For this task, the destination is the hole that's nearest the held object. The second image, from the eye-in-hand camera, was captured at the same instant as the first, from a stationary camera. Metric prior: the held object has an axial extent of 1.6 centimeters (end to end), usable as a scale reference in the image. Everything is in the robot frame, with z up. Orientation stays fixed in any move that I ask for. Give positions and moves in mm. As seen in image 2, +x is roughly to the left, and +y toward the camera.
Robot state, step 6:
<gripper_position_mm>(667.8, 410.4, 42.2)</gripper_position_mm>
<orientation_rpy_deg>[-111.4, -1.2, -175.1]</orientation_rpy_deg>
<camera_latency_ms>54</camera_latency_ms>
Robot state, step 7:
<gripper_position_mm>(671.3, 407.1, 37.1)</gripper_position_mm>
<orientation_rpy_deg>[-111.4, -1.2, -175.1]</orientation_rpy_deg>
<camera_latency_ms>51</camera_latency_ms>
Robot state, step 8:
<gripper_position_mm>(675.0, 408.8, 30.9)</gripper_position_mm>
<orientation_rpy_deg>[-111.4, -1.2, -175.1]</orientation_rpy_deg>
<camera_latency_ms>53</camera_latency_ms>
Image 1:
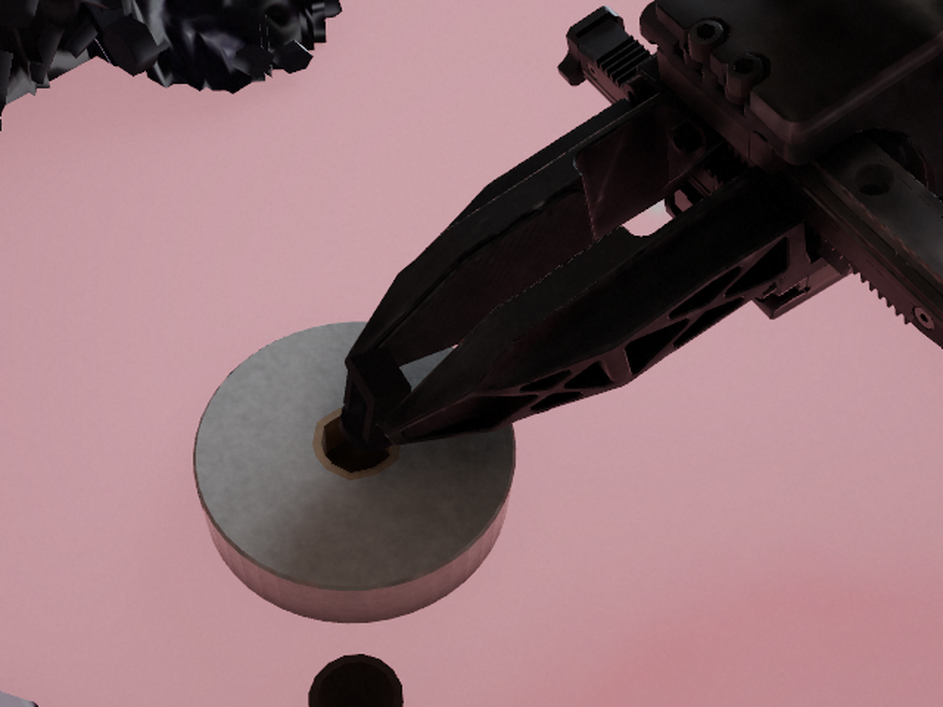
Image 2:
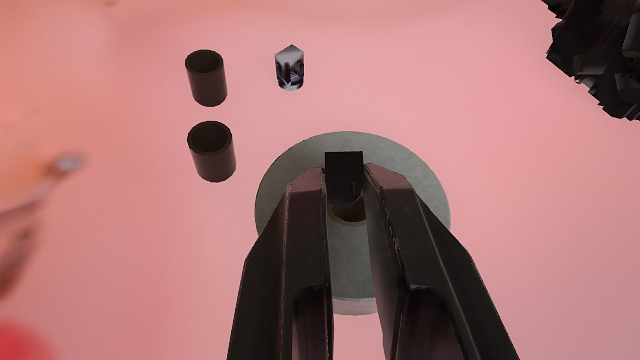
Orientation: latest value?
[-111.4, -1.2, -175.1]

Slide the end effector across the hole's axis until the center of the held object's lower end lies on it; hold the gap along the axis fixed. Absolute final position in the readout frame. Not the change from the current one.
(671.1, 407.4, 30.9)

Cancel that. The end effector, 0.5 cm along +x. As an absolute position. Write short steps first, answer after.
Now at (675.0, 408.8, 30.9)
Move by (5.0, 0.0, 0.0)
x: 675.0 + 5.0 = 680.0
y: 408.8 + 0.0 = 408.8
z: 30.9 + 0.0 = 30.9
Answer: (680.0, 408.8, 30.9)
